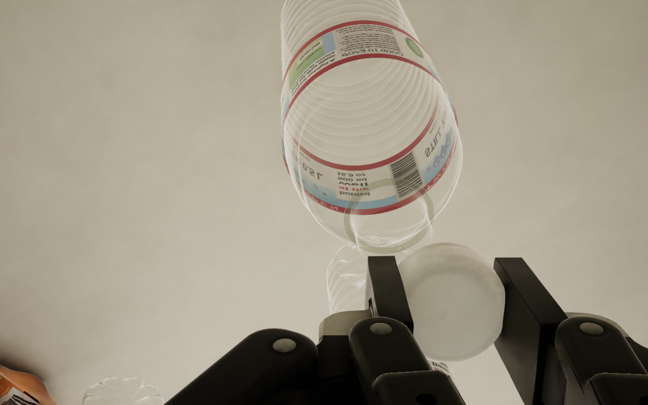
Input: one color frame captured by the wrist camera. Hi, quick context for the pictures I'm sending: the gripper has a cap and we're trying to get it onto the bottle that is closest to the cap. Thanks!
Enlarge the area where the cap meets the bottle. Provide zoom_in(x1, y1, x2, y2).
zoom_in(310, 120, 560, 370)
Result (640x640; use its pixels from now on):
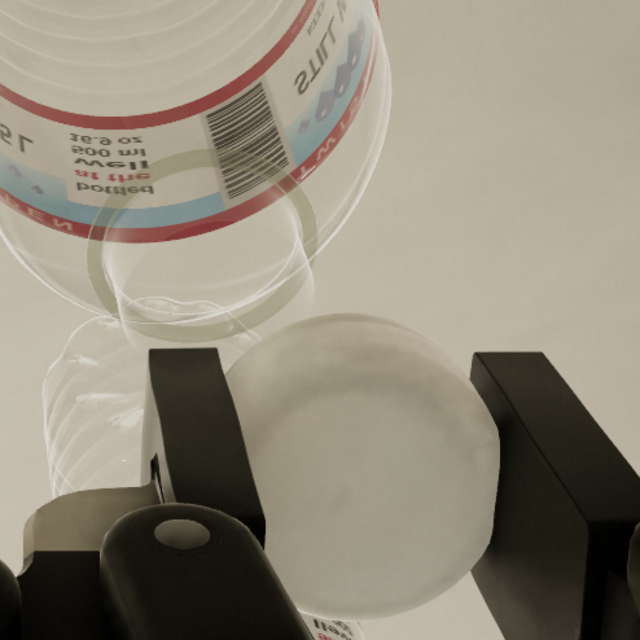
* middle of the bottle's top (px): (217, 302)
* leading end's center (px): (340, 447)
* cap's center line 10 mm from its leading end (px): (360, 487)
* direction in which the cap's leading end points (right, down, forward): [-0.01, -0.24, 0.97]
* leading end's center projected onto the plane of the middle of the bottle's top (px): (282, 281)
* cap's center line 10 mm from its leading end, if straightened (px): (364, 518)
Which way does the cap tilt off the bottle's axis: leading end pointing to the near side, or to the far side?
far side
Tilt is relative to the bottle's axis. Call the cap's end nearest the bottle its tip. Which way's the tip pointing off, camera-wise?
Away from the camera.
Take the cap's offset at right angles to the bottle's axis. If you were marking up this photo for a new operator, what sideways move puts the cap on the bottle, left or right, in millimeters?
Left, 7.7 mm
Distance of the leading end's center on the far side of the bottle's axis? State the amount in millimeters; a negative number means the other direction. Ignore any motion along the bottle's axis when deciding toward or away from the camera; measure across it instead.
0.0
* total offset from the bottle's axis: 7.7 mm
